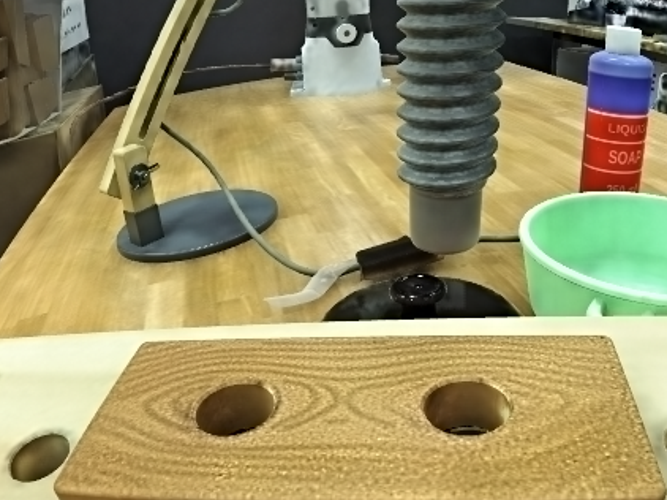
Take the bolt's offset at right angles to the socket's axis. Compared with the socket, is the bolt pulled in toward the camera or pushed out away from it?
Pulled in
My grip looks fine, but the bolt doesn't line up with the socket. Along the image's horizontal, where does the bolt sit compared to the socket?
To the left of it.
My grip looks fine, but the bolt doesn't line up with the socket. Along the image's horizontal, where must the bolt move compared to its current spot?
To the right of it.
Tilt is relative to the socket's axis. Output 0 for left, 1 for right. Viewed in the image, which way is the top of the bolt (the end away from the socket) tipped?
1
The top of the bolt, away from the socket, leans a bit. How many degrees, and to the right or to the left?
2° to the right
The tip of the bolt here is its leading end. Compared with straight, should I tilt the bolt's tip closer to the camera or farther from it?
Closer to the camera.
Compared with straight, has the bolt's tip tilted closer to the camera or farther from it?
Farther from the camera.
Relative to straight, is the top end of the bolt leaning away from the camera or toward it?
It leans 5 degrees toward the camera.
